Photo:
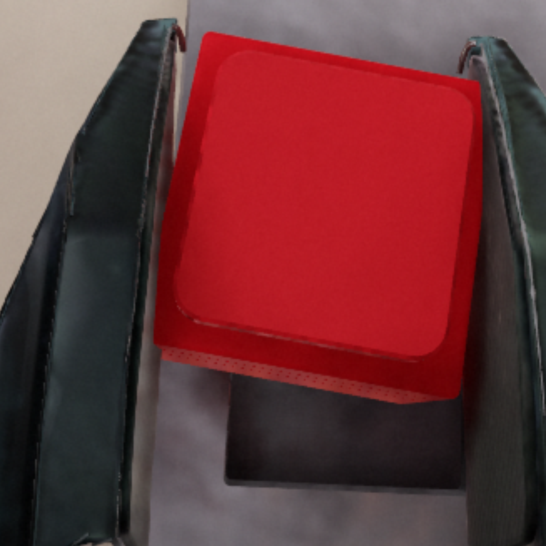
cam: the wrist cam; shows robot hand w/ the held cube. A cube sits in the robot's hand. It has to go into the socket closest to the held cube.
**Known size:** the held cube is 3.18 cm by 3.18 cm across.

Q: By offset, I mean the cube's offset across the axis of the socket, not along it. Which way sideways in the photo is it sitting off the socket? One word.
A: left

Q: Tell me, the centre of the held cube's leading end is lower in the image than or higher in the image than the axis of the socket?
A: Higher

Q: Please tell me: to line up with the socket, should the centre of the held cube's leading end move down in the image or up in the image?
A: Down

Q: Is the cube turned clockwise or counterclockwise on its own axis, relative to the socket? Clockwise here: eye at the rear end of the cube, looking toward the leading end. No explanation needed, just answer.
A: Clockwise

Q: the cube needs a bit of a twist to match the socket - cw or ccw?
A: ccw

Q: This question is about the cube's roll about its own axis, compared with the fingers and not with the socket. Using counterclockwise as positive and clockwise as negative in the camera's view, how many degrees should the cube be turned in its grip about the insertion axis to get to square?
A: +8°

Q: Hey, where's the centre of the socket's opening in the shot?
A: [361, 349]

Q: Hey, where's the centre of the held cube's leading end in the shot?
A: [303, 252]

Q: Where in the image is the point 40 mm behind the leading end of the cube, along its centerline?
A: [327, 203]

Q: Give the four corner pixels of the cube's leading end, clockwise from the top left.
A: [207, 109], [441, 153], [407, 405], [155, 358]

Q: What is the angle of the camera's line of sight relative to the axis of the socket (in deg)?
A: 6 deg

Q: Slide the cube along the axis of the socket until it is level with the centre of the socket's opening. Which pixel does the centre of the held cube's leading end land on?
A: [301, 257]

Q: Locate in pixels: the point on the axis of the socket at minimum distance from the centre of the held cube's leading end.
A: [365, 347]

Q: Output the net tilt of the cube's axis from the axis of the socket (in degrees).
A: 1 deg
